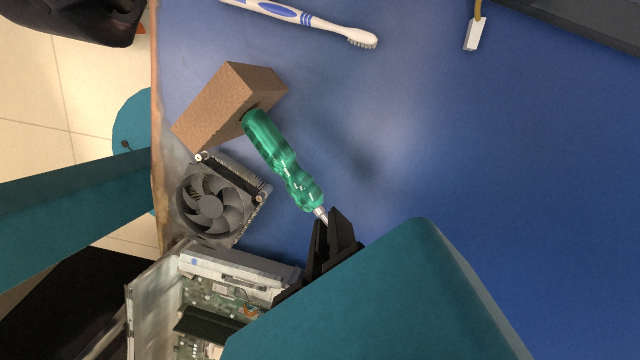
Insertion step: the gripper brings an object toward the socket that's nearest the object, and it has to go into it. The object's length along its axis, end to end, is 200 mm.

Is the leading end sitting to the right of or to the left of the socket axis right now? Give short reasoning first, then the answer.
Leading end at [249, 115], socket at [250, 111]
Gap along the axis ≈ 1.9 mm
Pushed straight in, it lands at [248, 113]
Its miss has a component of 3.1 px to the left
Scale that way ≈ 1.17 px/mm
Offset = 3.1 / 1.17 = 2.6 mm
So: Left
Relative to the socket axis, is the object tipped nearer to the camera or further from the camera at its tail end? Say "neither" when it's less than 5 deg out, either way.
Nearer
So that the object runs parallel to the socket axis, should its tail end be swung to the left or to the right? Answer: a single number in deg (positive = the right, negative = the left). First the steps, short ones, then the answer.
Leading end at [249, 115]
50 mm back along its center line: [284, 161]
If it were straight, that would be at [288, 159]
The difference has a component of 4.0 px to the left
At about 1.16 px/mm, that's 4.0 / 1.16 = 3.4 mm
Its tail end leans asin(3.4 / 50) = 4° that way, so its leading end points to the right
So: 4
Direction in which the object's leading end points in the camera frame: [-0.60, -0.79, 0.08]
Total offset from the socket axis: 3.2 mm
